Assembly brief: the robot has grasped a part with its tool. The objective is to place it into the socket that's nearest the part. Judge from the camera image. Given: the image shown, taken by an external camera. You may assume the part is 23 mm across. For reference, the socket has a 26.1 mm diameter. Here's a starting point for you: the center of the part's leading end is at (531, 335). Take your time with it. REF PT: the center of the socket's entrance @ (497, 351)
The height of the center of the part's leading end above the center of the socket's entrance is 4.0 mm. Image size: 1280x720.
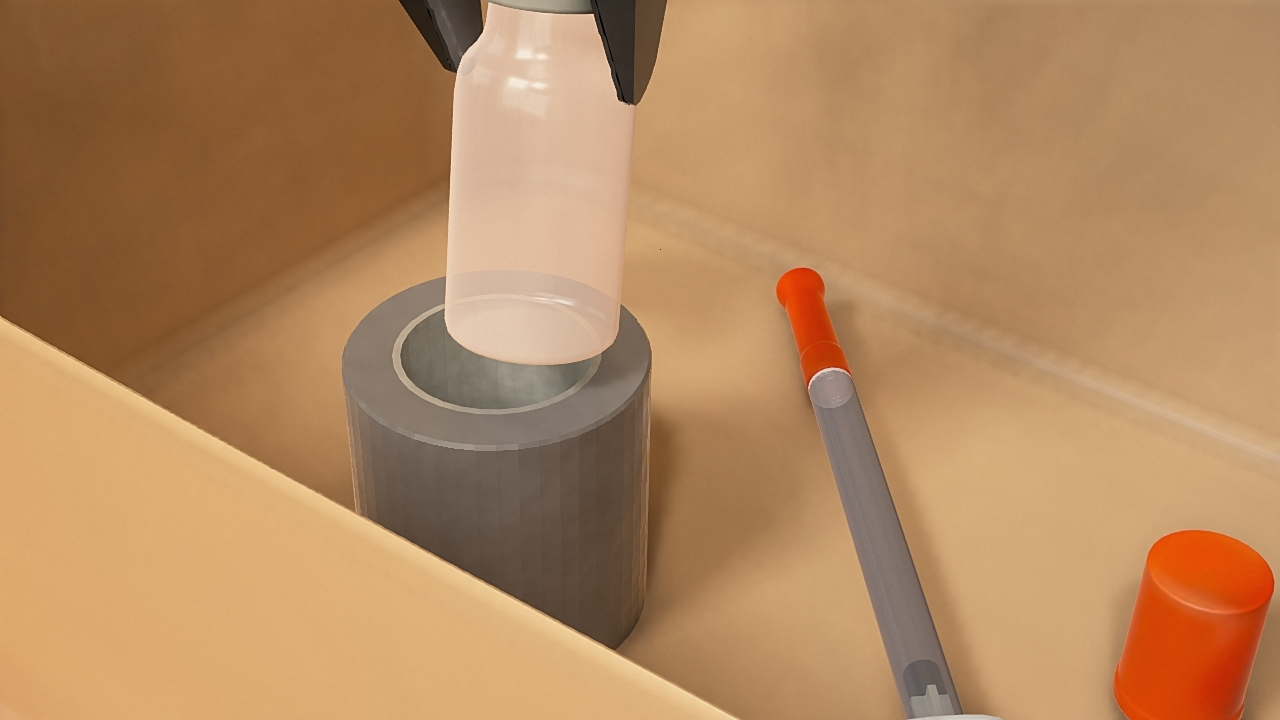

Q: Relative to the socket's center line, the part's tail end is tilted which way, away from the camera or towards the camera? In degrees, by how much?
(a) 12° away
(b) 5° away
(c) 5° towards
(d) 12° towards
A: a
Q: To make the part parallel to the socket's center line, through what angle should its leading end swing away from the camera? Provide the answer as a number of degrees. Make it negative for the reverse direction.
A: 12
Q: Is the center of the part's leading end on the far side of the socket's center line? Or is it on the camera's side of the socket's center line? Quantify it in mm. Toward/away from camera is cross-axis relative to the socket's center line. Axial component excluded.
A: 2.2 mm to the camera's side
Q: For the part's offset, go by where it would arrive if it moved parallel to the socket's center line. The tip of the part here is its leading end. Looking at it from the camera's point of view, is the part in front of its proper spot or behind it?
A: front
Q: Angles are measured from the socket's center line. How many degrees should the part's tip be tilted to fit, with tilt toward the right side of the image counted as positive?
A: 5°
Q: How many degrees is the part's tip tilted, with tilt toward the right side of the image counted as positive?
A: -5°
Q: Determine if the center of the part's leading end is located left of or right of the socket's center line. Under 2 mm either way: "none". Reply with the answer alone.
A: Right
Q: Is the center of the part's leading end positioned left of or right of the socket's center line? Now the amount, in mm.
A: 4.6 mm right
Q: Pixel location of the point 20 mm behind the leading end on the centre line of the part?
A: (540, 192)
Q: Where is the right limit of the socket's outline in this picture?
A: (593, 348)
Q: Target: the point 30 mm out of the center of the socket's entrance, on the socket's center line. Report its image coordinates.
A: (490, 156)
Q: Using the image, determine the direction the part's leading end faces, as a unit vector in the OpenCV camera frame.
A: [-0.08, 0.92, 0.39]
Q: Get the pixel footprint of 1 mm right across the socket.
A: 7.4
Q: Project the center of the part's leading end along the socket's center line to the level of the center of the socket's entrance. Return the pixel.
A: (531, 359)
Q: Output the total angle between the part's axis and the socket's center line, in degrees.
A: 13
